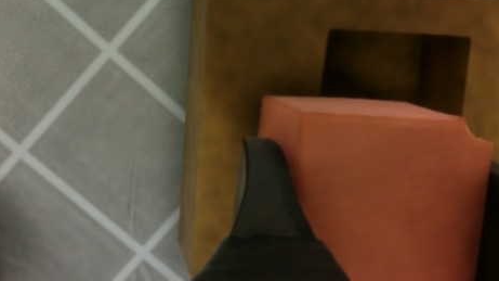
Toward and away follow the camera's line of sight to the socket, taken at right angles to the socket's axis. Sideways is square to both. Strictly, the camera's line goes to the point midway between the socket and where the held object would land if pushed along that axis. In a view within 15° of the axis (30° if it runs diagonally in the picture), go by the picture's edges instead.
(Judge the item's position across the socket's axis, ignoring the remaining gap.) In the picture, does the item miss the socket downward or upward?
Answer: It misses downward in the picture.
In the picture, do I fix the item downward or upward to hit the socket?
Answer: Fix it upward in the picture.
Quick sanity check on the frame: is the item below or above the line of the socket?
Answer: Below
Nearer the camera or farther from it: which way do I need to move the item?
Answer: Farther from it.
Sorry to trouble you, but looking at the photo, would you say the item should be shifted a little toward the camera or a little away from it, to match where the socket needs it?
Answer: away
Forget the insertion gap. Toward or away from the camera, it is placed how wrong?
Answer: Too much toward the camera
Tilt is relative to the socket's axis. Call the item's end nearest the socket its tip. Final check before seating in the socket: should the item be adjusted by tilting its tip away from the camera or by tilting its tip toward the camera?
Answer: It should be adjusted by tilting its tip 6° toward the camera.
